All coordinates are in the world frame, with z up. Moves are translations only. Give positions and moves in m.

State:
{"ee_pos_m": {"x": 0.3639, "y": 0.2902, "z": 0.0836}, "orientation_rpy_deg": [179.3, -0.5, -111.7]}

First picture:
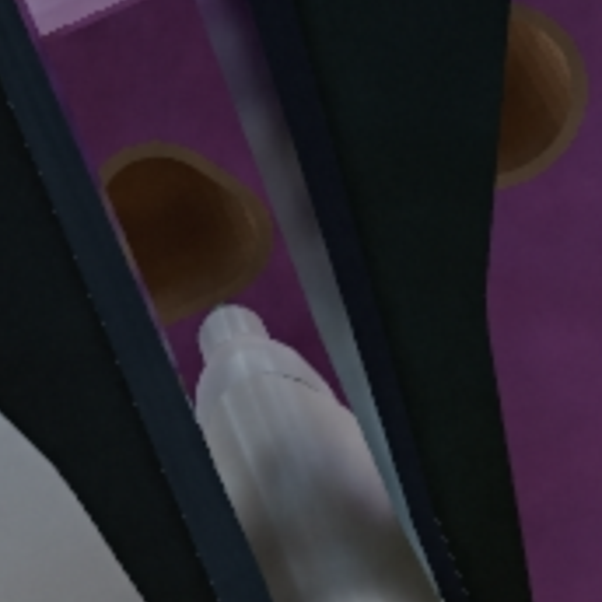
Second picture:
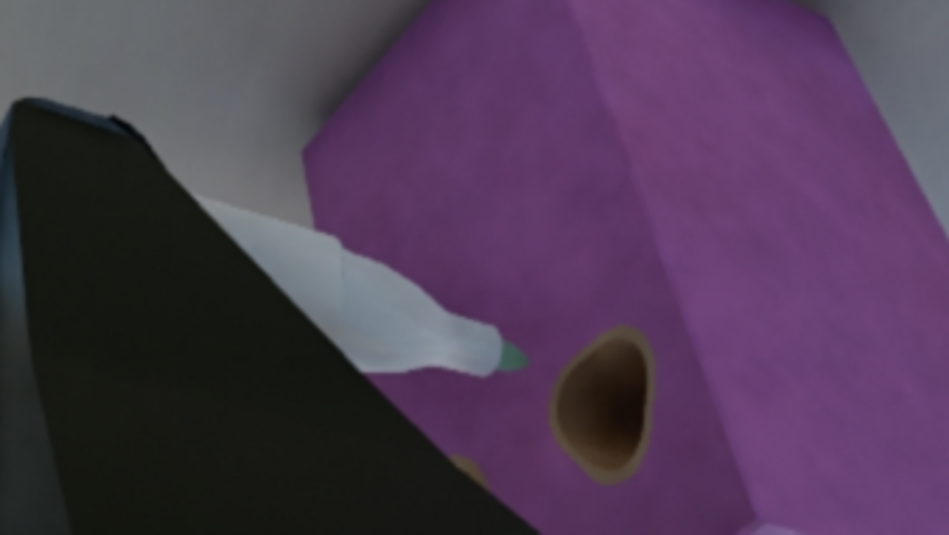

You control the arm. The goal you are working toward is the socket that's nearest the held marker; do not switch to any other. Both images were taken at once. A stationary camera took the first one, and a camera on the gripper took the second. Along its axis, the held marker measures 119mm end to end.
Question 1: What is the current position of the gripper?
{"x": 0.3639, "y": 0.2902, "z": 0.0836}
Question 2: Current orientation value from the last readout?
[179.3, -0.5, -111.7]
